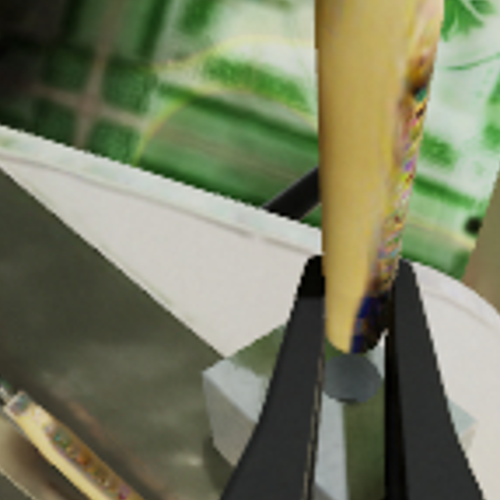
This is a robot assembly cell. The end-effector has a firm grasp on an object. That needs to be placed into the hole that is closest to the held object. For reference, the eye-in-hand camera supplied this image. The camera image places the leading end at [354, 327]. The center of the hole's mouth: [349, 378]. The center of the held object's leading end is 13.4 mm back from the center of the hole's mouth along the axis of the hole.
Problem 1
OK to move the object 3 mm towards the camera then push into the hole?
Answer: No. Tilt the object's tail end 24° away from the camera, pivoting on its leading end. Then make that move, and guide it straight in.
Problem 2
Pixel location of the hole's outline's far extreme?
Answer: [351, 354]
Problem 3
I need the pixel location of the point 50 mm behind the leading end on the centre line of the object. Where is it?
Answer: [364, 207]
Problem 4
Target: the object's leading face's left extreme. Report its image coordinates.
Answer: [324, 325]
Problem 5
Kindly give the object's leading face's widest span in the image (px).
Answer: 60 px
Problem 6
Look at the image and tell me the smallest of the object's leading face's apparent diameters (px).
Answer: 56 px
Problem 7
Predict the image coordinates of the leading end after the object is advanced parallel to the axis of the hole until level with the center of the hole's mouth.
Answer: [351, 369]
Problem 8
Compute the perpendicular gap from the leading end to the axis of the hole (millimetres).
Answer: 3 mm
